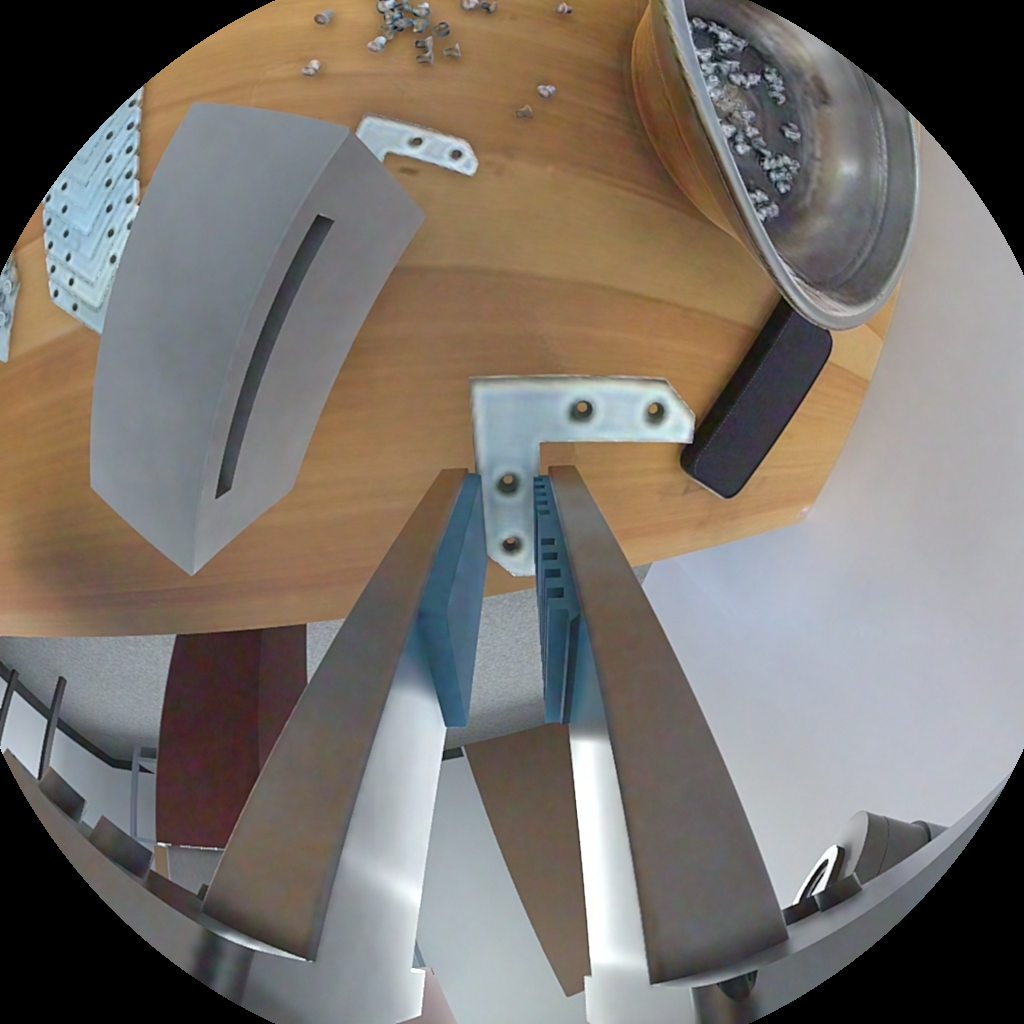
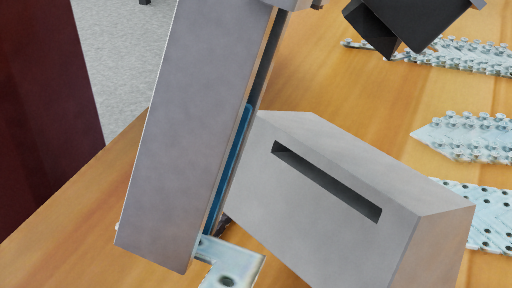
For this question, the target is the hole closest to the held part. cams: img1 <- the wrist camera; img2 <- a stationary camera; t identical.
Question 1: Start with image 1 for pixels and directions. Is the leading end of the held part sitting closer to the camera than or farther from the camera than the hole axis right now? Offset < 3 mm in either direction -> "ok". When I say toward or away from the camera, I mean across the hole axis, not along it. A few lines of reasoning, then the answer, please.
Image 1: leading end at [469, 377], hole at [256, 368]
Image 2: leading end at [266, 258], hole at [321, 178]
Let g be the gap along the axis, d the offset away from image 1's camera, and s the offset downward in image 1
s ≈ -17.0 mm
In image 1 it looks 33.5 mm out along the axis: 0.86 g + 0.51 d + 0.07 s = 33.5
In image 2 it looks 23.1 mm across the axis (down is positive): 0.67 d - 0.74 s = 23.1
Solving: g = 31.0 mm, d = 15.7 mm
Final answer: farther
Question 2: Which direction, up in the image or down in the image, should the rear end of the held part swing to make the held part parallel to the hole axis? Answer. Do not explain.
up
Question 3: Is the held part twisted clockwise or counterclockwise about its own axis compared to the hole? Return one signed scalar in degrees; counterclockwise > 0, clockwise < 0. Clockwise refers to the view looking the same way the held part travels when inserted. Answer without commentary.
1
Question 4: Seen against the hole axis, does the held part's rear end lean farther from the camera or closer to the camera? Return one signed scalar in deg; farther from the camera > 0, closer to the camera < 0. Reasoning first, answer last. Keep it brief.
If it were straight, the held part would be seen about 87° from end-on
It's seen about 90° from end-on
Its rear end leans 90 - 87 = 3° farther from the camera, so its leading end points closer to the camera
Final answer: 3
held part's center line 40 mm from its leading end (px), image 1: [609, 507]
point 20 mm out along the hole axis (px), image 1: [350, 424]
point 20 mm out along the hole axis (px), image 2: [283, 182]
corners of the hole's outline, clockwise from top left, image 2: [274, 139], [383, 209], [376, 224], [270, 152]
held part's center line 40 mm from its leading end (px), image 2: [145, 270]
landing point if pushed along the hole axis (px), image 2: [328, 243]
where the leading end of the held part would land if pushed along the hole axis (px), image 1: [337, 304]
